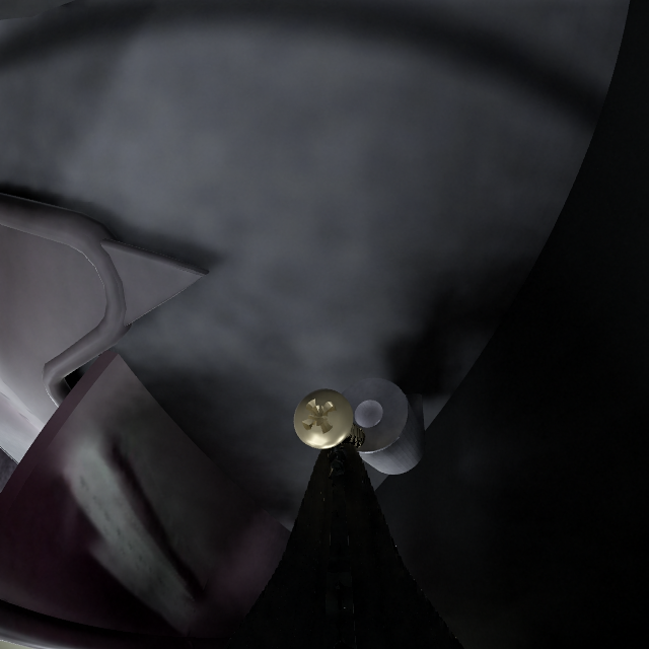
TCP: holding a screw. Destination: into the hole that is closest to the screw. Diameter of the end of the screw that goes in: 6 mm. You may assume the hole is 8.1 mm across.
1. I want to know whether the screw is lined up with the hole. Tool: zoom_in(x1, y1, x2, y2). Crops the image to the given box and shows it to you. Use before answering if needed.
zoom_in(290, 370, 430, 510)
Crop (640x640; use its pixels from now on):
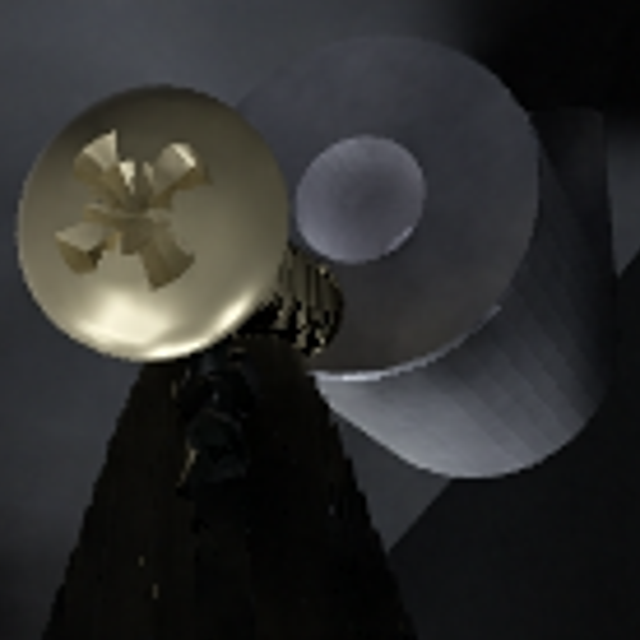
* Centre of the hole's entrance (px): (359,198)
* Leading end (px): (294,308)
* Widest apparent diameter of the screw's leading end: 103 px
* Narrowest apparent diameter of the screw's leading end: 98 px
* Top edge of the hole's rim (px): (355,137)
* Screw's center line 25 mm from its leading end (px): (150,222)
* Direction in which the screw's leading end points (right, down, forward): [0.33, 0.45, 0.83]
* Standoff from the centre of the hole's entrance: 2.2 mm
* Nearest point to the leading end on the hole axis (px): (348,186)
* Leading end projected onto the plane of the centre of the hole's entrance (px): (306,318)

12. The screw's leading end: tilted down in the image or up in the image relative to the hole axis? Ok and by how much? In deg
Up, 8.2°

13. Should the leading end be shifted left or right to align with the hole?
Right

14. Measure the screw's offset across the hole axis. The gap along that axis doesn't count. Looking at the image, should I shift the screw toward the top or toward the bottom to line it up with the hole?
Shift it toward the top of the image.

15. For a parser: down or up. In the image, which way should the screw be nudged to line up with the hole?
up
